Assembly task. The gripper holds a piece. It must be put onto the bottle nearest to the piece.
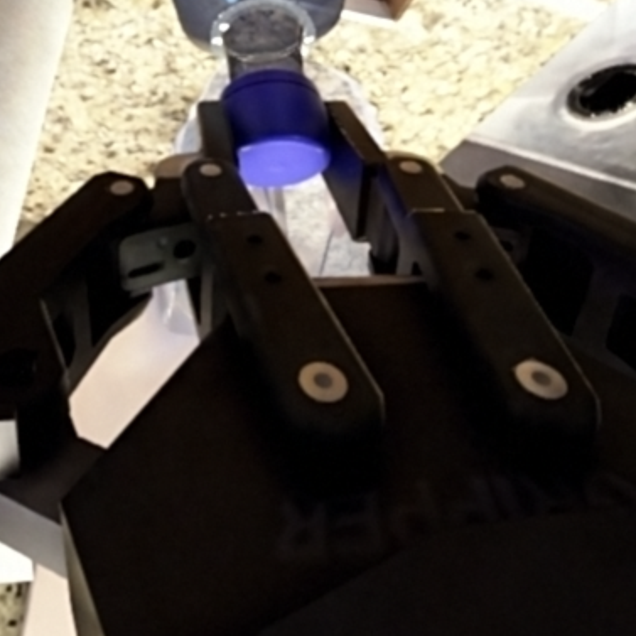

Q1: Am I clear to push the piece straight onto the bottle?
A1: Not yet. Swing the piece's tail end 9° towards the camera, pivoting on its leading end. Then push it straight on.
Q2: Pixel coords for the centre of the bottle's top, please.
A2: (267, 81)
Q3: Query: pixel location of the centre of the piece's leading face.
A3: (268, 98)
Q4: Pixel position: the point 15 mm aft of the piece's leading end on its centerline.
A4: (273, 143)
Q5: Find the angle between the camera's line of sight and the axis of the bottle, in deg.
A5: 45
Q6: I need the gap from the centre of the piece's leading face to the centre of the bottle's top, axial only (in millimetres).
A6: 6.9
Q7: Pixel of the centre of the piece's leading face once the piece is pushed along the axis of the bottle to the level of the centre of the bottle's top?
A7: (266, 81)
